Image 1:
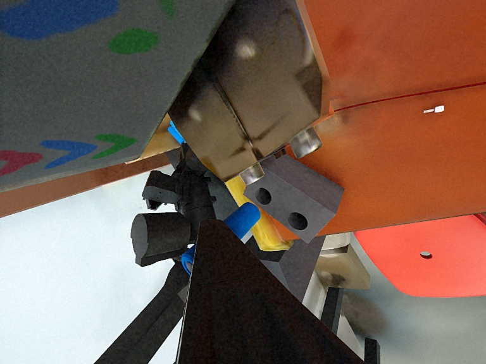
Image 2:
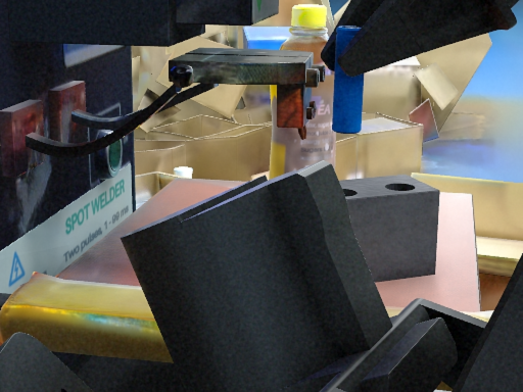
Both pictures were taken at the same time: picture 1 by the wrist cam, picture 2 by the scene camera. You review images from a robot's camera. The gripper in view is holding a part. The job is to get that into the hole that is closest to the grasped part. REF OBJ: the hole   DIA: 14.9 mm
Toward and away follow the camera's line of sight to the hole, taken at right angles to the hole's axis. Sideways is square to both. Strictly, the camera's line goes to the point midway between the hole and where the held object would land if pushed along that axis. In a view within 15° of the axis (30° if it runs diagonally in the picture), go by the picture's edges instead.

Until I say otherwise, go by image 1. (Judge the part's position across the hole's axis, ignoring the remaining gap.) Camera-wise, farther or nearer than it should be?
Nearer
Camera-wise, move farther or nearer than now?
Farther
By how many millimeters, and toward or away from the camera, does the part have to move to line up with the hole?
8.1 mm away from the camera.
